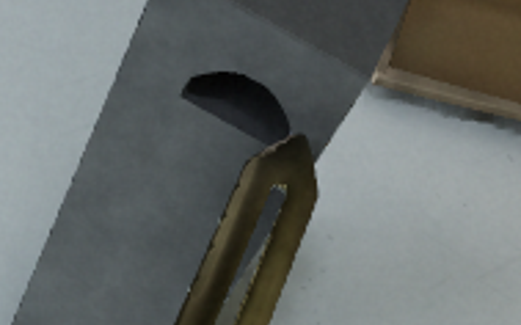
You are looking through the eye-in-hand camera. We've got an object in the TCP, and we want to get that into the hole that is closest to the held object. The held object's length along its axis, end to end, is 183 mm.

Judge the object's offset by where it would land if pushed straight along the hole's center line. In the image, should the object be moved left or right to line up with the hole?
Left
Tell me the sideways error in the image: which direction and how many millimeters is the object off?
Right, 8.3 mm
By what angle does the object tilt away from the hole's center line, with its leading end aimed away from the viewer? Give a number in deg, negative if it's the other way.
-7
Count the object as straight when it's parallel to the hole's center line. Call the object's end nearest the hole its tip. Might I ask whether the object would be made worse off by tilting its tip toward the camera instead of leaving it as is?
Yes
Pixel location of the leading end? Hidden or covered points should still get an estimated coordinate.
(302, 135)
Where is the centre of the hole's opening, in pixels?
(242, 102)
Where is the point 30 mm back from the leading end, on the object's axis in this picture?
(221, 320)
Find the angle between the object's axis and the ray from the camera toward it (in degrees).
44°
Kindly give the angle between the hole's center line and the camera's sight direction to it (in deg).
37°
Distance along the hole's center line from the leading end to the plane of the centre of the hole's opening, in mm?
1.1 mm
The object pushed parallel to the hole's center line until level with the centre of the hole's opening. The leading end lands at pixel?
(304, 130)
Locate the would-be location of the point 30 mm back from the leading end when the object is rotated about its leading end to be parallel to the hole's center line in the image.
(221, 295)
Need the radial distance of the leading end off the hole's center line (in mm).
8.3 mm
